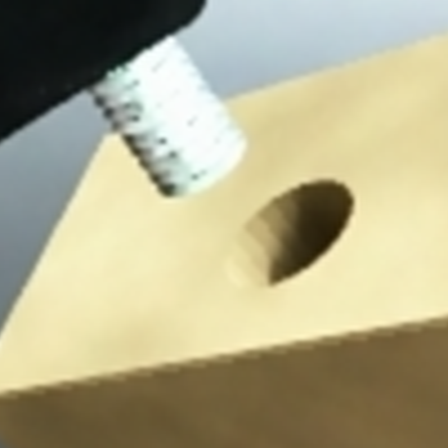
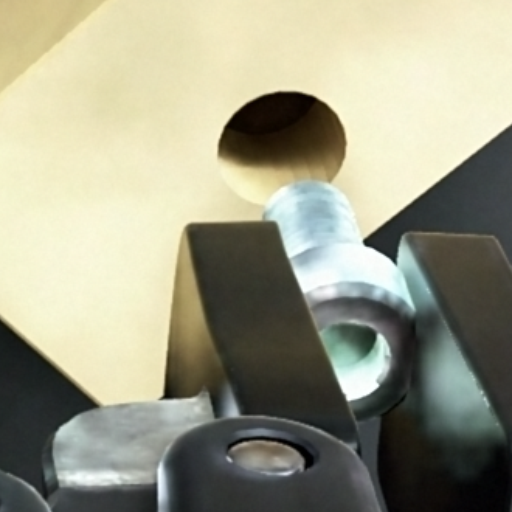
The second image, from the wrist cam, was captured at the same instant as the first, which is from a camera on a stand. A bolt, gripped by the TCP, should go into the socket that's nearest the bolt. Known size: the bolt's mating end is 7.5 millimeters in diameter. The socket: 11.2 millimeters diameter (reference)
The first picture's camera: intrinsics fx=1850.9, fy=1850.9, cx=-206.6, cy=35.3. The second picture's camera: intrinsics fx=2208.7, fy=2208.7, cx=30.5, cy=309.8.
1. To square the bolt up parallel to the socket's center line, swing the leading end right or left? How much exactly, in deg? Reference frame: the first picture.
4 degrees right

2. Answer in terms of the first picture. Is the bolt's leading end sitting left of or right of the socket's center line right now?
left

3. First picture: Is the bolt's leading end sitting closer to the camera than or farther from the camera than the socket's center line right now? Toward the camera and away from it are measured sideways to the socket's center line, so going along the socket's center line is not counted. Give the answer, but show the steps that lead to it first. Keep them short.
The first picture: leading end at x=200, y=163, socket at x=288, y=233
The second picture: leading end at x=306, y=221, socket at x=282, y=149
Let g be the gap along the axis, d the offset away from the first picture's camera, and s the offset to the right in the first picture
s ≈ -1.7 mm
In the first picture it looks 7.8 mm out along the axis: 0.87 g + 0.5 d = 7.8
In the second picture it looks 0.3 mm across the axis (right is positive): -0.93 d + 0.37 s = 0.3
Solving: g = 9.5 mm, d = -1.0 mm
Final answer: closer

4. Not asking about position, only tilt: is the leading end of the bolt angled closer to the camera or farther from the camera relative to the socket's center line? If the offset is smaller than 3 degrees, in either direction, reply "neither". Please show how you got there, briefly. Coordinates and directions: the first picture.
If it were straight, the bolt would be seen about 63° from end-on
It's seen about 65° from end-on
Its back end leans 65 - 63 = 2° farther from the camera, so its leading end points closer to the camera
Final answer: neither
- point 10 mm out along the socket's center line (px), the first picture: x=212, y=141
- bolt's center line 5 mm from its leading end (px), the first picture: x=164, y=112
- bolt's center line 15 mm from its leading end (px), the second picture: x=330, y=304
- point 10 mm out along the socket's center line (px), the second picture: x=298, y=205
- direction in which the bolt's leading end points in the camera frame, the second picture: [-0.01, -0.46, 0.89]
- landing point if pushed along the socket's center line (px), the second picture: x=290, y=167
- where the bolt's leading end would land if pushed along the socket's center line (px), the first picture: x=274, y=252

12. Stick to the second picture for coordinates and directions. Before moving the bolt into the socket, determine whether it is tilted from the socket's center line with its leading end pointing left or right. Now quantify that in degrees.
0 degrees
